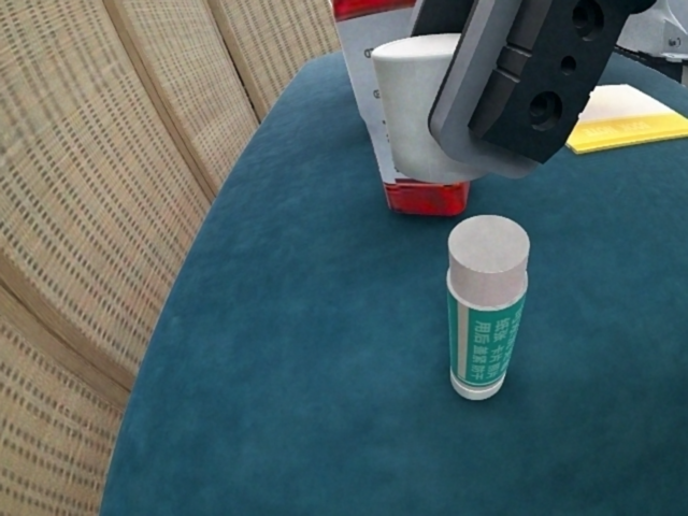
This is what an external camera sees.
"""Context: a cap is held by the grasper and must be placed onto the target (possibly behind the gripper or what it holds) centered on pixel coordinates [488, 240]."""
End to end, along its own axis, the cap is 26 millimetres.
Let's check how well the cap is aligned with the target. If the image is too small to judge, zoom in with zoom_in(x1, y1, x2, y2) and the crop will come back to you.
zoom_in(310, 0, 680, 370)
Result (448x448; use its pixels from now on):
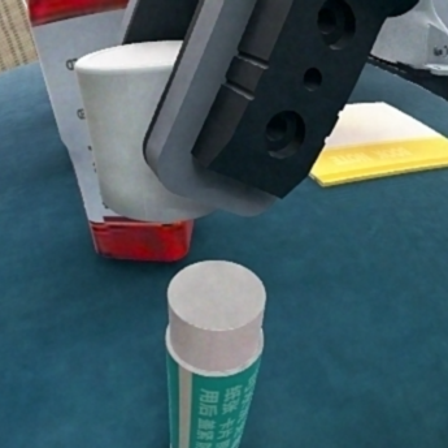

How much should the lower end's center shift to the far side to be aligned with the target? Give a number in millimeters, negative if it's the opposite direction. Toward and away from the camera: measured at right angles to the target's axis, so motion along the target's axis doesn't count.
-4.2

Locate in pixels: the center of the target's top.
(216, 291)

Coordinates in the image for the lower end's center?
(165, 187)

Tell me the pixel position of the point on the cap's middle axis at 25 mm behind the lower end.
(150, 57)

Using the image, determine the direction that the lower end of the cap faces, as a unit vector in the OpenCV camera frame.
[0.24, 0.70, 0.68]

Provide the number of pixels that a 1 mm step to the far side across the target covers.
3.2

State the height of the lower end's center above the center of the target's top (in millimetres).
23.5 mm

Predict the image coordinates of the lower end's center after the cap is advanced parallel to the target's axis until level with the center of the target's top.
(175, 279)
